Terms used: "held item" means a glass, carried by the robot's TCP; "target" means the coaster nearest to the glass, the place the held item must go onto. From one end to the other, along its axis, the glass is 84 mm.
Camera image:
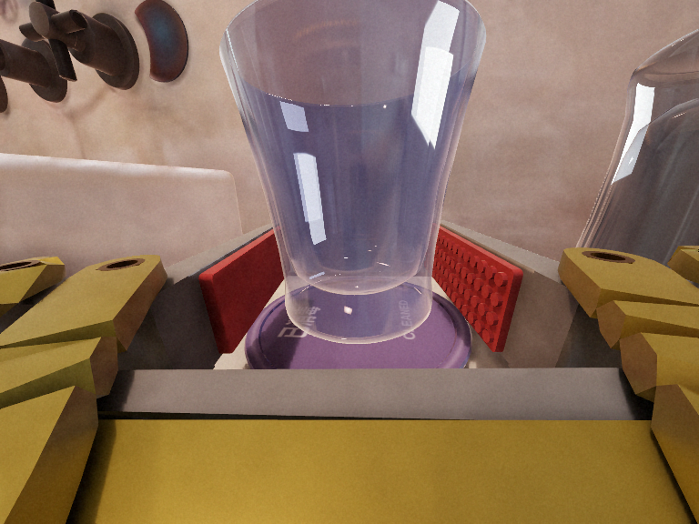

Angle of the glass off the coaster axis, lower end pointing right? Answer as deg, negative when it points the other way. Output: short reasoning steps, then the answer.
Lower end at (357, 298)
50 mm back along its center line: (354, 181)
If it were straight, that would be at (352, 181)
The difference has a component of 1.9 px right
At about 2.63 px/mm, that's 1.9 / 2.63 = 0.7 mm
Its back end leans asin(0.7 / 50) = 1° that way, so its lower end points left
Answer: -1
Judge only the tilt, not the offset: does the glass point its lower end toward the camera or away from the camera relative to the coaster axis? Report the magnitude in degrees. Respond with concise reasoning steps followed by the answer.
If it were straight, the glass would be seen about 63° from end-on
It's seen about 60° from end-on
Its back end leans 63 - 60 = 3° toward the camera, so its lower end points away from the camera
Answer: Away, 3 degrees
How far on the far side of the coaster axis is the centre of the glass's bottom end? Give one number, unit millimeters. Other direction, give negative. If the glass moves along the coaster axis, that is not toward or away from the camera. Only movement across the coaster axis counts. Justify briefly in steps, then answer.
Lower end at (357, 298), coaster at (355, 313)
Gap along the axis ≈ 4.2 mm
Pushed straight on, it lands at (358, 307)
Its miss has a component of 6.7 px away from the camera
Scale that way ≈ 1.13 px/mm
Offset = 6.7 / 1.13 = 5.9 mm
Answer: 5.9
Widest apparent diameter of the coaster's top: 229 px
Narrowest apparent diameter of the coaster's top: 132 px
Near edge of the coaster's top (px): (359, 409)
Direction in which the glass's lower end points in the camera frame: [0.04, 0.93, 0.35]
